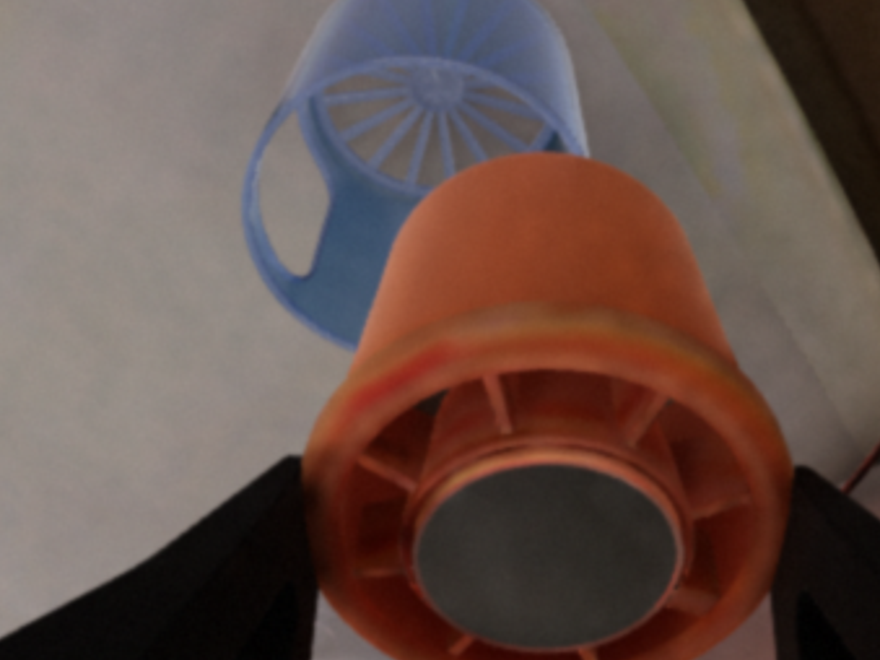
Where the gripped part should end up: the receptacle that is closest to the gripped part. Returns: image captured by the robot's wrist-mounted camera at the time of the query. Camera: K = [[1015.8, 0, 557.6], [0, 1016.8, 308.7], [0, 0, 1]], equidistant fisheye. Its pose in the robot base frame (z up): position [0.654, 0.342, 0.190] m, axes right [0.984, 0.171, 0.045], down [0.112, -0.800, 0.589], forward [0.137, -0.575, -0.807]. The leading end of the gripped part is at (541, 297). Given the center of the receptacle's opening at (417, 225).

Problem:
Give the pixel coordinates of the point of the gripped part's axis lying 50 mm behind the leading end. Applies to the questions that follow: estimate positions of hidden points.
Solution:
(546, 510)
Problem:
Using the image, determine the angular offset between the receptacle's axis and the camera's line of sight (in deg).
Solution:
32°
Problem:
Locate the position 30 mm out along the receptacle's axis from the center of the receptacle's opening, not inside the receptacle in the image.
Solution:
(402, 345)
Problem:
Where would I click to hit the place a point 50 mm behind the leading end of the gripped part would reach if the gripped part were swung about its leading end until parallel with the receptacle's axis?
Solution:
(555, 539)
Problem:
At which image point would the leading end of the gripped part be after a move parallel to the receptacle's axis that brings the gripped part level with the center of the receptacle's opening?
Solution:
(540, 281)
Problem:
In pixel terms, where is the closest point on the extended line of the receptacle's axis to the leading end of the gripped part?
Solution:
(415, 240)
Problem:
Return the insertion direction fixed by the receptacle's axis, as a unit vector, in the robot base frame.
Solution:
[0.00, 0.00, -1.00]
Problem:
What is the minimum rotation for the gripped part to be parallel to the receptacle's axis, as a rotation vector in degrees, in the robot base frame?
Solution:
[5, 2, 0]
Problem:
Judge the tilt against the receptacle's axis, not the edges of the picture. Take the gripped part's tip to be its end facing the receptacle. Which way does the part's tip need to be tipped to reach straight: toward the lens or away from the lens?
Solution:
Toward the lens, by 6°.
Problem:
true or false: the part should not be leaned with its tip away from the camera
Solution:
true
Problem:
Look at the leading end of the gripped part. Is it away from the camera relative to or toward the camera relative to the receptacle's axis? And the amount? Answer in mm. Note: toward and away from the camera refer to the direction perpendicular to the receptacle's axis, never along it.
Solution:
away, 10 mm
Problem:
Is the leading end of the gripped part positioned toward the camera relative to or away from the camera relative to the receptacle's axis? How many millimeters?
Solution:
away, 10 mm
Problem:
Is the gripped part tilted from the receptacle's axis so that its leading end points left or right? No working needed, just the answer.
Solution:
right
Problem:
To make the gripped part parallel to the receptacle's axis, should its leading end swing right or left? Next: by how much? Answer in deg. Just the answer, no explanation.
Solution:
left, 2°
